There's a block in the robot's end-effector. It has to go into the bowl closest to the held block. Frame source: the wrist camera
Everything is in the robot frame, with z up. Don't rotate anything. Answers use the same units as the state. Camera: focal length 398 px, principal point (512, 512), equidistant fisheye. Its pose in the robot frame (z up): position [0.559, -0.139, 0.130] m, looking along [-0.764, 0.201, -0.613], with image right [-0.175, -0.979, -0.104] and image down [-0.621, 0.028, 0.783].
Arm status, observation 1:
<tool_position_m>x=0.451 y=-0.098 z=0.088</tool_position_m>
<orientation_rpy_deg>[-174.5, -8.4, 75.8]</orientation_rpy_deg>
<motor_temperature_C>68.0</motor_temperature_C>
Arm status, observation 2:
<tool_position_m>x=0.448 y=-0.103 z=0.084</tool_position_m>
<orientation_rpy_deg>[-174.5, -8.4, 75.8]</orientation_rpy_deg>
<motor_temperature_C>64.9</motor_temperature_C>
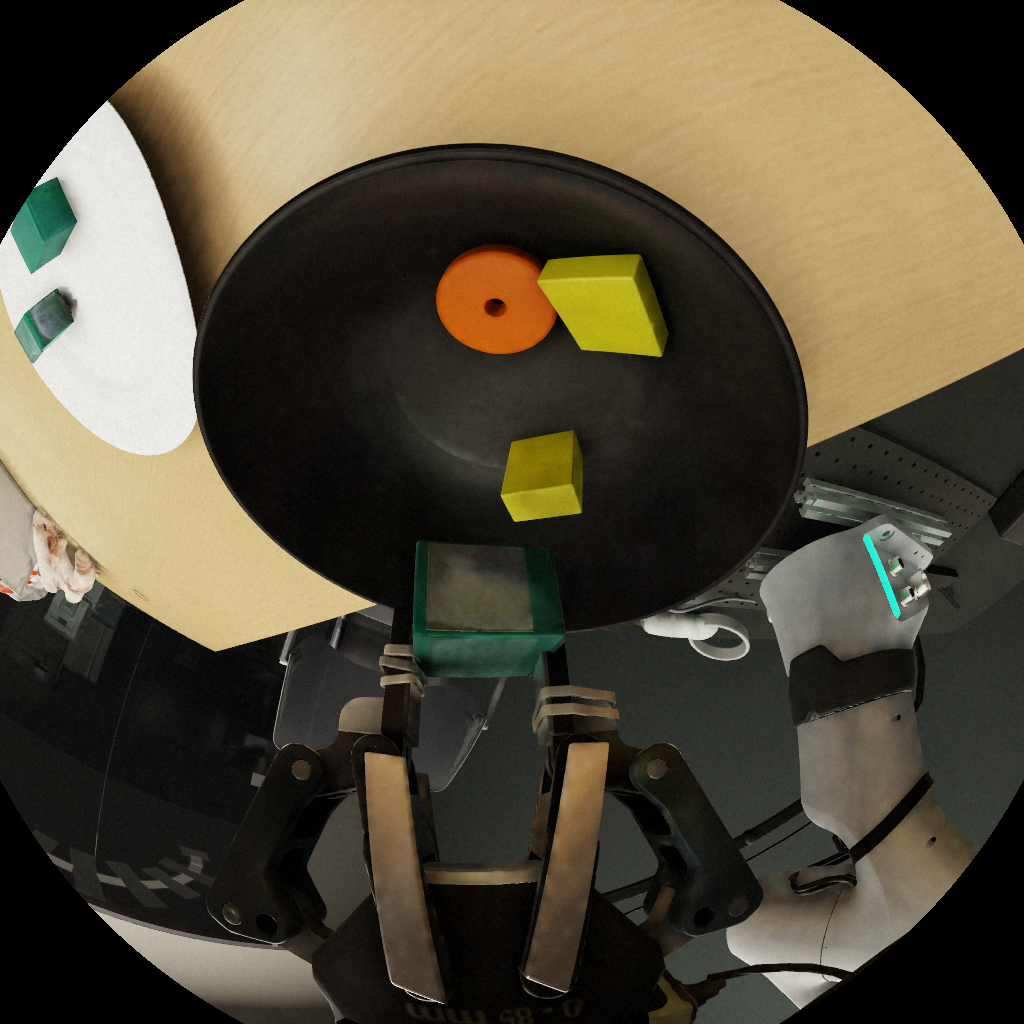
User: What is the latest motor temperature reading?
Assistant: 64.9 C
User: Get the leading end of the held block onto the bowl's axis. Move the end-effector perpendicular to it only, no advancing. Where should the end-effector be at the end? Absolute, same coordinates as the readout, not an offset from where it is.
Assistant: x=0.472 y=-0.108 z=0.084
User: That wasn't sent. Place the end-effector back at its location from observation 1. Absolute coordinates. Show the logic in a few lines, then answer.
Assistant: Now at x=0.448 y=-0.103 z=0.084
Move by x=0.003 y=0.005 z=0.004
x: 0.448 + 0.003 = 0.451
y: -0.103 + 0.005 = -0.098
z: 0.084 + 0.004 = 0.088
Answer: x=0.451 y=-0.098 z=0.088
